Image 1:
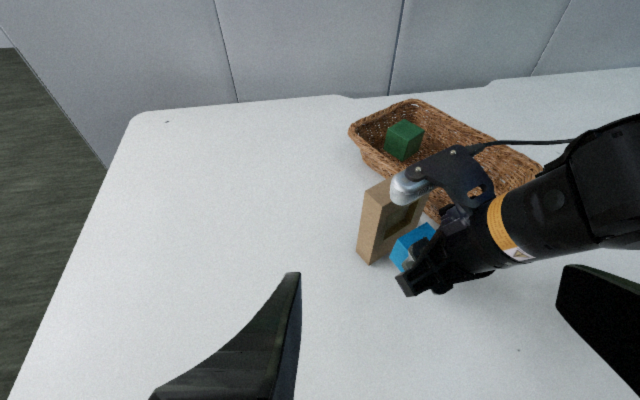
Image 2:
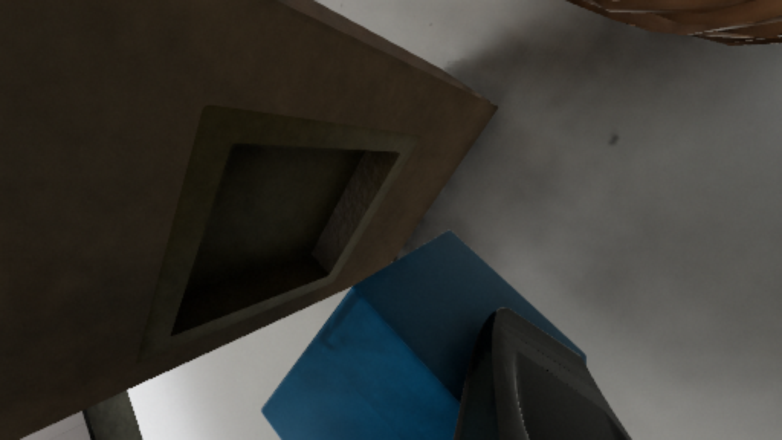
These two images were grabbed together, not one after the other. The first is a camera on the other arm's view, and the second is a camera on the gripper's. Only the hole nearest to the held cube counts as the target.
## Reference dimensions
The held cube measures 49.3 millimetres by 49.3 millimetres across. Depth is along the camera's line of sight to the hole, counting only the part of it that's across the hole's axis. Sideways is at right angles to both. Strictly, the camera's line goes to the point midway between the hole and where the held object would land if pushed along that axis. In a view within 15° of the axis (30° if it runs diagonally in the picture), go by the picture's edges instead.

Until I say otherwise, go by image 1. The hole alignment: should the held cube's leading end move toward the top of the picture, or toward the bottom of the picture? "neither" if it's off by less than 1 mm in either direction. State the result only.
Up
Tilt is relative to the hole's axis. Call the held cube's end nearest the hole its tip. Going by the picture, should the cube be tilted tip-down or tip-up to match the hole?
tip-down
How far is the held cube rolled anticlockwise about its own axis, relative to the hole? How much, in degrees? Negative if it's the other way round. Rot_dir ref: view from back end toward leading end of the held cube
0
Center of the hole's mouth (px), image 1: [400, 220]
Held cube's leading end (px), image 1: [407, 239]
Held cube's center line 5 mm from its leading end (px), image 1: [409, 242]
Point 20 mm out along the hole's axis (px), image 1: [411, 230]
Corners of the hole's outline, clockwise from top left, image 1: [389, 217], [419, 198], [410, 223], [382, 241]
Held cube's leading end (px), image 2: [363, 310]
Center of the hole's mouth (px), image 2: [298, 234]
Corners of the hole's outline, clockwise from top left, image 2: [232, 142], [401, 152], [328, 275], [169, 337]
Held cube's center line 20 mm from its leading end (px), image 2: [415, 367]
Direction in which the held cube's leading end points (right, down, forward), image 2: [-0.69, -0.67, 0.26]
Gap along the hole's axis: 23.8 mm
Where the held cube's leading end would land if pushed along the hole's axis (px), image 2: [311, 251]
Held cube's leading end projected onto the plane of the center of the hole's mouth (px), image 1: [394, 227]
